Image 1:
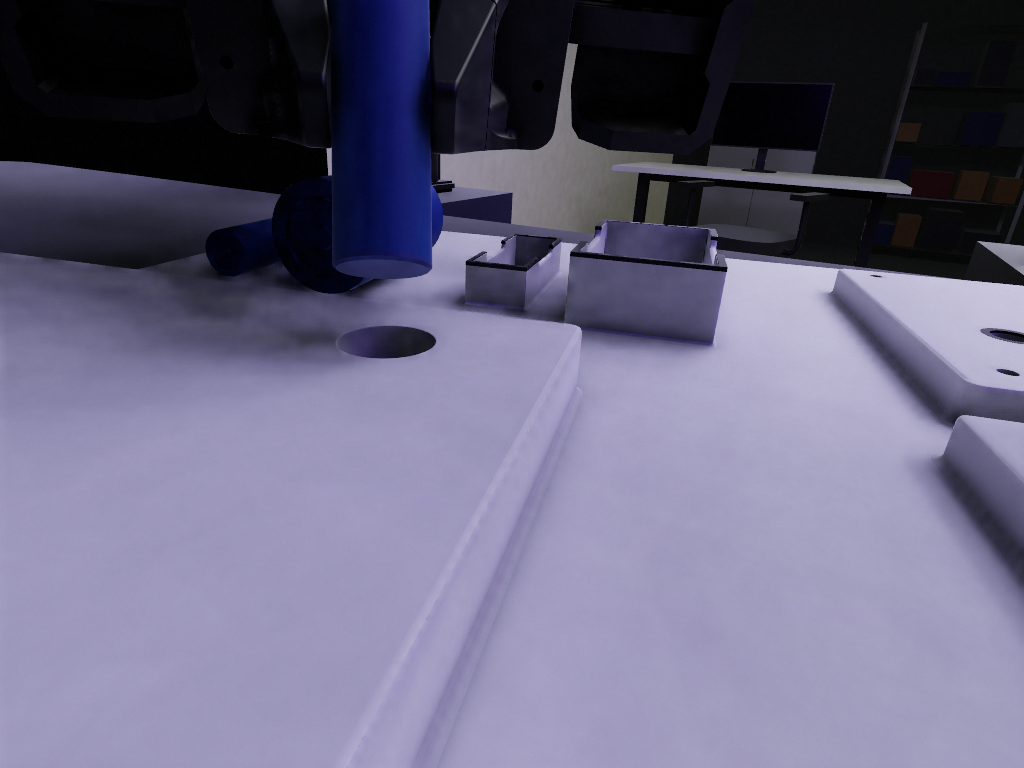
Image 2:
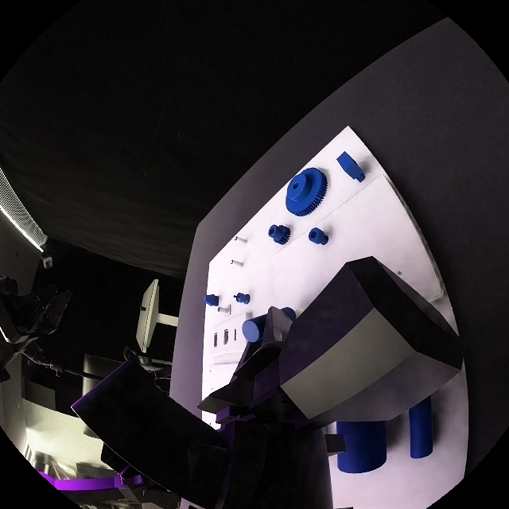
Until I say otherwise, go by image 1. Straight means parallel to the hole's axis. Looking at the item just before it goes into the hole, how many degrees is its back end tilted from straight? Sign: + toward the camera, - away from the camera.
-25°
